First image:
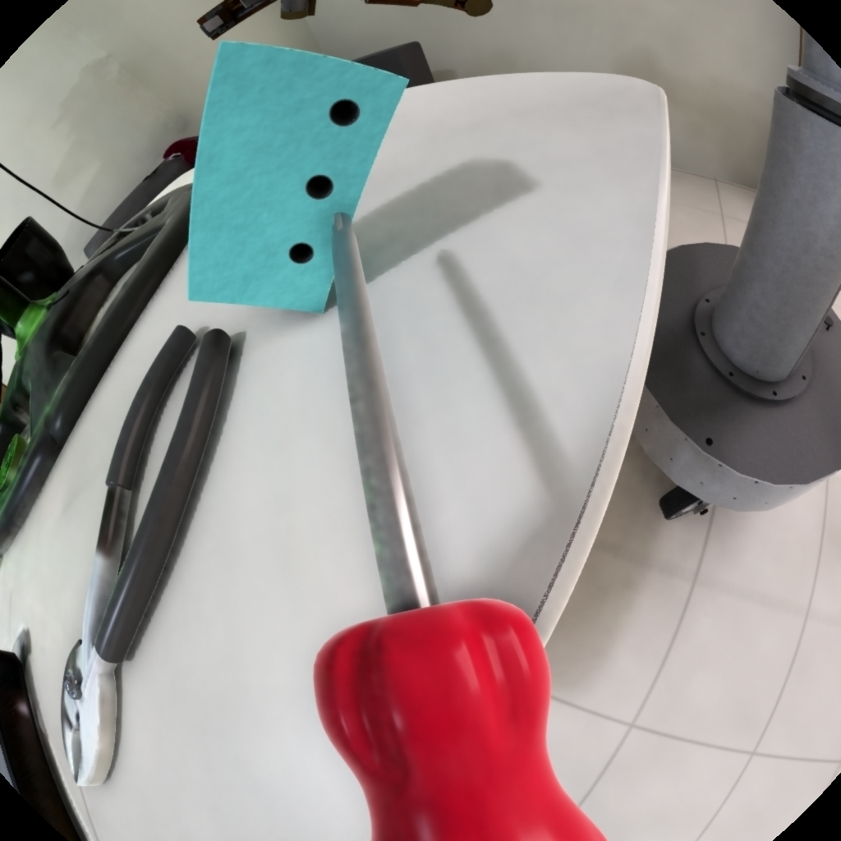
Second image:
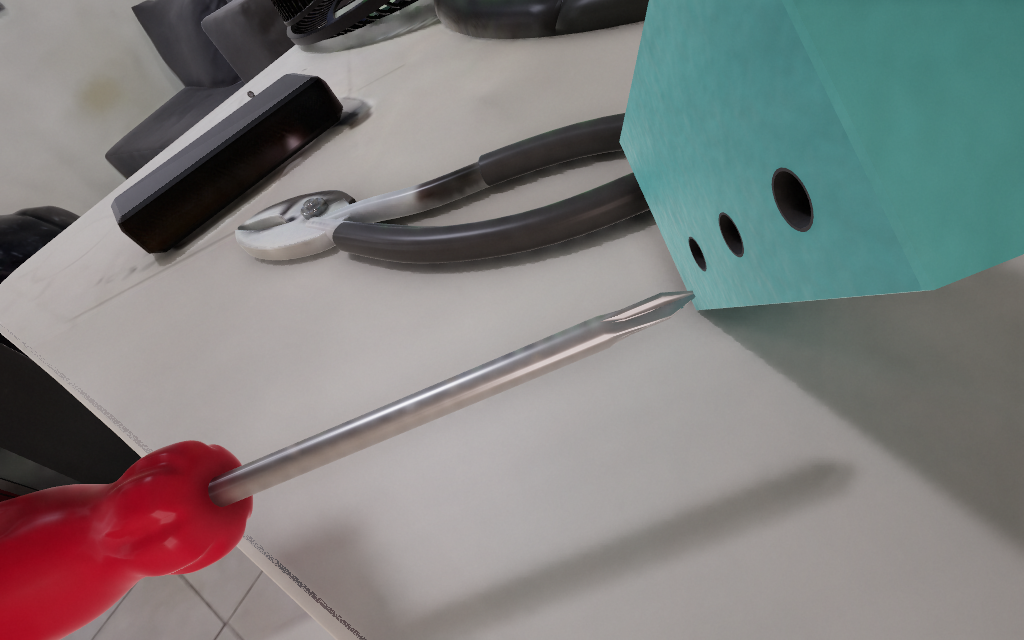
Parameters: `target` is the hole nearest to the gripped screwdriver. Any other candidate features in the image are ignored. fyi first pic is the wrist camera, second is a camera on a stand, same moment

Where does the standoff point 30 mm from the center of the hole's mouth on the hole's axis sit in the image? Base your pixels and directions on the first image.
(321, 235)
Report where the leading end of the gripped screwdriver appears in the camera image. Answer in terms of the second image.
(693, 294)
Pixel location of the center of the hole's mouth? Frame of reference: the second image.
(730, 234)
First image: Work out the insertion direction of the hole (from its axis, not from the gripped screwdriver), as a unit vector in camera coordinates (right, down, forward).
[-0.22, -0.82, 0.53]
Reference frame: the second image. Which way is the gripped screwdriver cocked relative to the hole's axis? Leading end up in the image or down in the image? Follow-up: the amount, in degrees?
down, 1°
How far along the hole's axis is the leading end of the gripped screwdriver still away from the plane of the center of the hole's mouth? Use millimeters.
8.0 mm
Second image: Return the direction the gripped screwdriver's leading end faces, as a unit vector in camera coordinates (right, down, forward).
[0.91, -0.39, -0.11]
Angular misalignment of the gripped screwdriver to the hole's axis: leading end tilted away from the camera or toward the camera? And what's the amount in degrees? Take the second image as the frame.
away, 1°
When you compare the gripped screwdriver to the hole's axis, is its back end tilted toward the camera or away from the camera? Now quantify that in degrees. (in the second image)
toward, 1°
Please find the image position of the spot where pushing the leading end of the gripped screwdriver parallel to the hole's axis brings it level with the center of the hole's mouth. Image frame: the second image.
(740, 274)
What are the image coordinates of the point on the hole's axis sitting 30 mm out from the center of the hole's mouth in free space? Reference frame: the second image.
(554, 312)
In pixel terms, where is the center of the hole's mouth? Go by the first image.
(319, 187)
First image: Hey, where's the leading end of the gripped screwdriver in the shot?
(339, 213)
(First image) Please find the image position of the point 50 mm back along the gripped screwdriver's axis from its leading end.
(358, 337)
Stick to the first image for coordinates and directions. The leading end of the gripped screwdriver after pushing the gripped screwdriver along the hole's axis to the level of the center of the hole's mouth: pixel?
(338, 202)
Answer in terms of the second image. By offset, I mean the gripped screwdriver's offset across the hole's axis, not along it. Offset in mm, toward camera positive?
-3.5 mm
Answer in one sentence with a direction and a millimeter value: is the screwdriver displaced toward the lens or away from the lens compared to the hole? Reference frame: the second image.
It is displaced 3.5 mm away from the lens.
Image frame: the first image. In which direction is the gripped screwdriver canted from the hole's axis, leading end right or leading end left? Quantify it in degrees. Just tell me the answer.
0°
